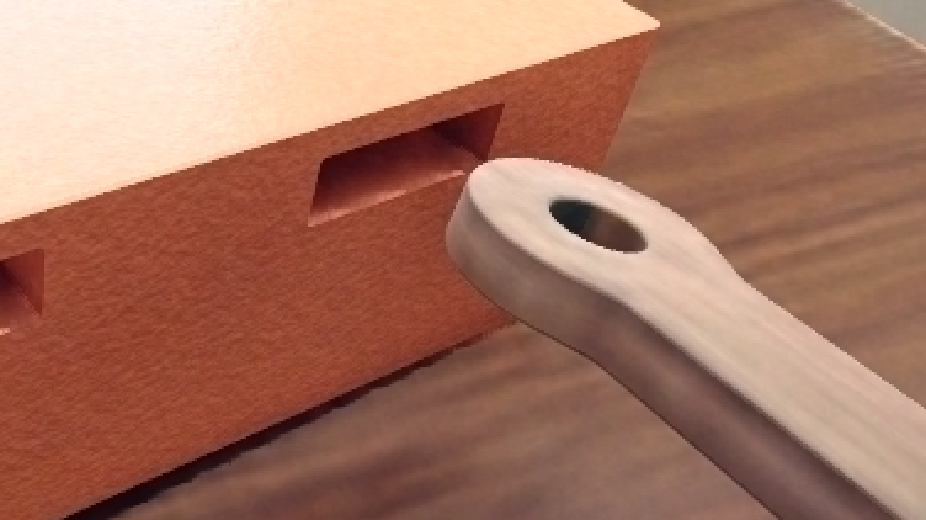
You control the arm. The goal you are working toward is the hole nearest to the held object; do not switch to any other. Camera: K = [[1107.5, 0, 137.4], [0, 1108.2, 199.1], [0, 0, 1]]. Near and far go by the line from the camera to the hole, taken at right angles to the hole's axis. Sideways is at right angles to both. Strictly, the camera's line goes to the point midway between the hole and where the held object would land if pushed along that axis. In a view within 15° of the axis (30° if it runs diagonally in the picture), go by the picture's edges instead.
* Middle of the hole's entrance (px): x=408, y=162
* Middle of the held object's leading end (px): x=494, y=184
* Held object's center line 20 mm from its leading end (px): x=640, y=297
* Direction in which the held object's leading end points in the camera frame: [-0.45, -0.53, 0.72]
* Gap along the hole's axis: 10.5 mm
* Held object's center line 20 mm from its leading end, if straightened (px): x=649, y=301
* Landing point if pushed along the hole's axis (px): x=426, y=133
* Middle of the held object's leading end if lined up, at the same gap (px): x=475, y=215
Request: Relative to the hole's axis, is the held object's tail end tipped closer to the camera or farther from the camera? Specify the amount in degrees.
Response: 6 degrees closer
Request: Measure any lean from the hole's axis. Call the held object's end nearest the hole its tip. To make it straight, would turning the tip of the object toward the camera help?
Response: Yes
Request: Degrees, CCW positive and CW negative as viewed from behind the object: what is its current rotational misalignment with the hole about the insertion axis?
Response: -11°
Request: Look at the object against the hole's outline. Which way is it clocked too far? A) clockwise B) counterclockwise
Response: A
